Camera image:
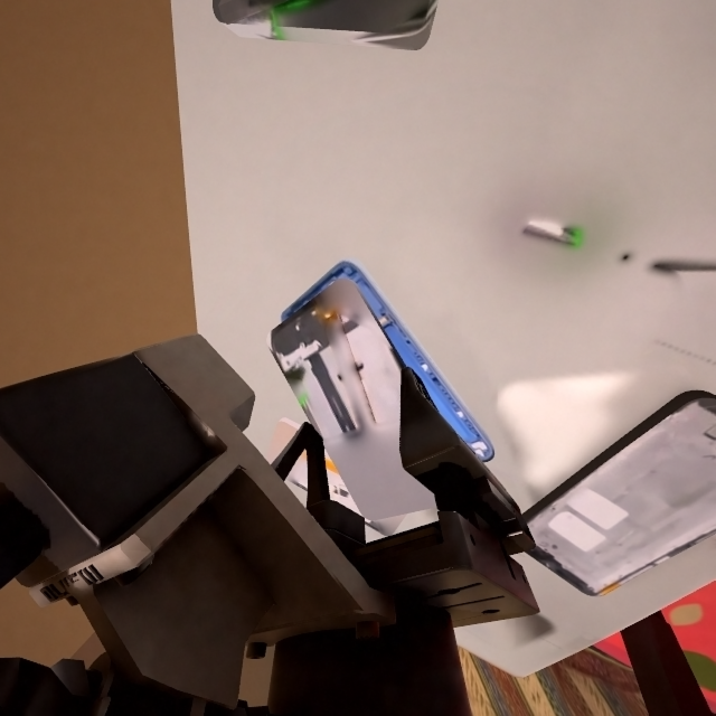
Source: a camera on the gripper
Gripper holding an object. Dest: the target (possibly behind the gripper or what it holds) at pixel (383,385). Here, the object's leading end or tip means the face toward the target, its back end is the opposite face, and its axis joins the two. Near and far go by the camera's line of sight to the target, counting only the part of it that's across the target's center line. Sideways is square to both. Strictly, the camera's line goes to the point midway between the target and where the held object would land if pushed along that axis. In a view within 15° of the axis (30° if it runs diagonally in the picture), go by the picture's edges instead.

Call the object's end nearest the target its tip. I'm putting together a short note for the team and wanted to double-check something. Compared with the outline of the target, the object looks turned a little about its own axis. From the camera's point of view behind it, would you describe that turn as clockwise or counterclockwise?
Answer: Clockwise

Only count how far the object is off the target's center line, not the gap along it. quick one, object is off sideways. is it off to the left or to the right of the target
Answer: to the left

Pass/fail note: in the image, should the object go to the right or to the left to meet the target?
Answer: To the right

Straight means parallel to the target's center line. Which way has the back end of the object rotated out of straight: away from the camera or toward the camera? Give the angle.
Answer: Toward the camera, 14°

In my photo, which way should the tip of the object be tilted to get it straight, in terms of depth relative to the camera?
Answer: Toward the camera
